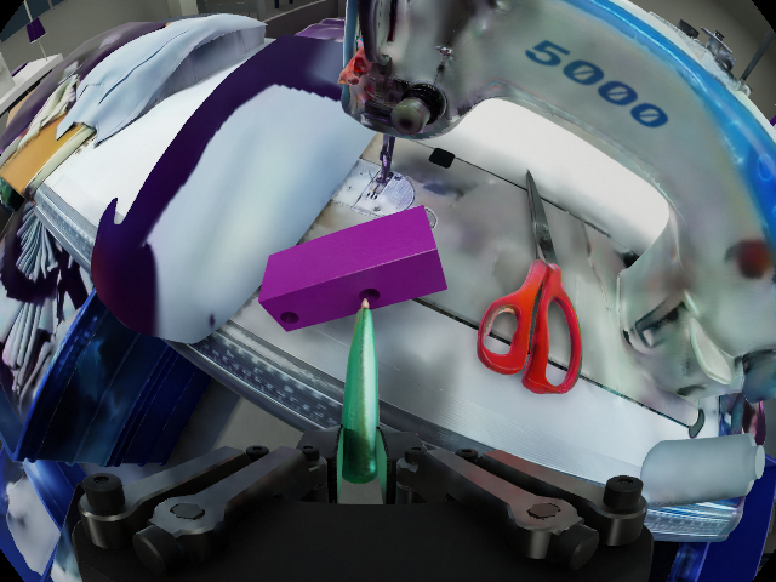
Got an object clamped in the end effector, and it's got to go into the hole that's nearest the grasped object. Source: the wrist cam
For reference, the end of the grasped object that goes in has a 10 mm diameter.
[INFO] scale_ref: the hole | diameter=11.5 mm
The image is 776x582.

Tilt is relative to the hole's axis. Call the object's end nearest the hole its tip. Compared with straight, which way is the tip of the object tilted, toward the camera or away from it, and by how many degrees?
Toward the camera, 7.1°
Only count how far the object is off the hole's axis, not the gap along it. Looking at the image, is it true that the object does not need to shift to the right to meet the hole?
No
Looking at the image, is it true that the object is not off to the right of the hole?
Yes
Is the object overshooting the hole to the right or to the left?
left
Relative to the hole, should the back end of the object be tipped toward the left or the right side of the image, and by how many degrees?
Toward the right side, 4.9 degrees
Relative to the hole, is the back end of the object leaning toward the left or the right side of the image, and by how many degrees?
Toward the left side, 4.9 degrees
